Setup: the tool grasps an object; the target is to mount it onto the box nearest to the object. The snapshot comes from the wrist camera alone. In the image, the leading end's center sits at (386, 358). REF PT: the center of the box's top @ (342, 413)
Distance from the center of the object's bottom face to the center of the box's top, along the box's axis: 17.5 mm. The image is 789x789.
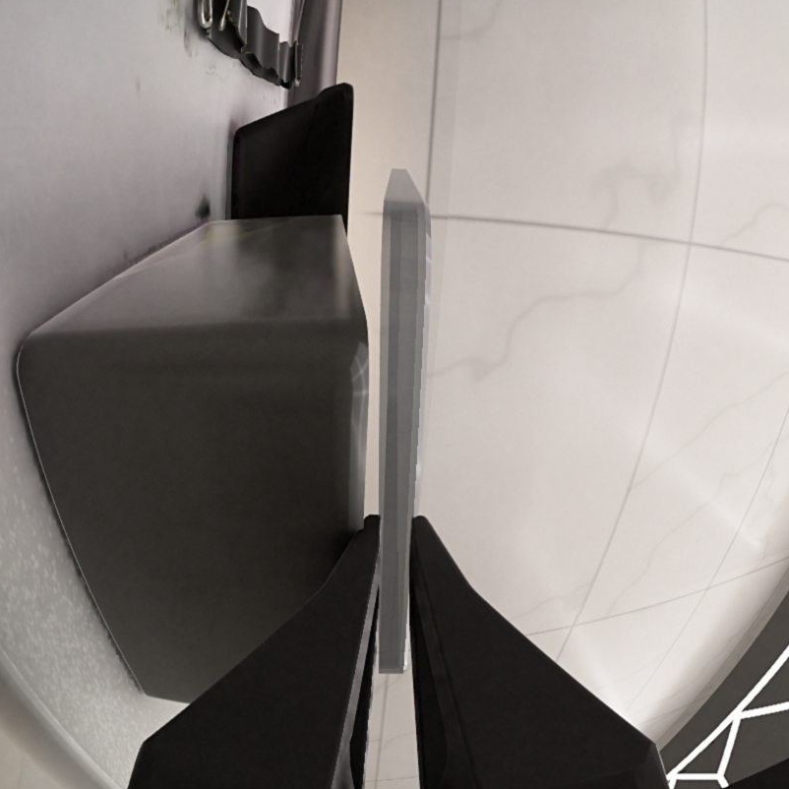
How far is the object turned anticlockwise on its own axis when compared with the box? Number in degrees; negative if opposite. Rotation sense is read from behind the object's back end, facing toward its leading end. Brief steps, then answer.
Across its leading end, its midline runs from (384, 496) to (389, 176)
Matched to the box, that would run from (384, 499) to (389, 176)
So it's rolled about 1° anticlockwise
Final answer: 1

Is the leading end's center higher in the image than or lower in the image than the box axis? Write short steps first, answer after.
Leading end at (386, 358), box at (342, 413)
Gap along the axis ≈ 17.5 mm
Pushed straight on, it lands at (342, 358)
Its miss has a component of 55.9 px toward the top of the picture
Scale that way ≈ 2.5 px/mm
Offset = 55.9 / 2.5 = 22.4 mm
Final answer: Higher

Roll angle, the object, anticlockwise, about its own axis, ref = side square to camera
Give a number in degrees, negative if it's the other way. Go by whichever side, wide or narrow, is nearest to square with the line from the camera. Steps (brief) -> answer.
Across its leading end, its midline runs from (384, 496) to (389, 176)
Square to the camera, that would run from (383, 529) to (390, 187)
So it's rolled about 24° anticlockwise
Final answer: 24

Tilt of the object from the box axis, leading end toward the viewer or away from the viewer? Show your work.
Leading end at (386, 358)
10 mm back along its center line: (411, 359)
If it were straight, that would be at (410, 358)
The difference has a component of 0.6 px toward the viewer
At about 0.46 px/mm, that's 0.6 / 0.46 = 1.3 mm
Its back end leans asin(1.3 / 10) = 7° that way, so its leading end points away from the viewer
Final answer: Away

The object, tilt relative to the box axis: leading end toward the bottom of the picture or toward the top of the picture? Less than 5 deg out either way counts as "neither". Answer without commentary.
neither

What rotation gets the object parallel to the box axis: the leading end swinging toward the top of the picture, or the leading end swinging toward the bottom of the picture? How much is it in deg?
1 deg down

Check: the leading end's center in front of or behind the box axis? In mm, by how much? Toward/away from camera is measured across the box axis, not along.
Hard to tell from this view: probably between 24.0 mm in front and 1.0 mm behind. I'd look again from closer, or from another side.

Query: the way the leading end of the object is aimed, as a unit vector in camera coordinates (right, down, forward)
[-1.00, -0.02, -0.01]
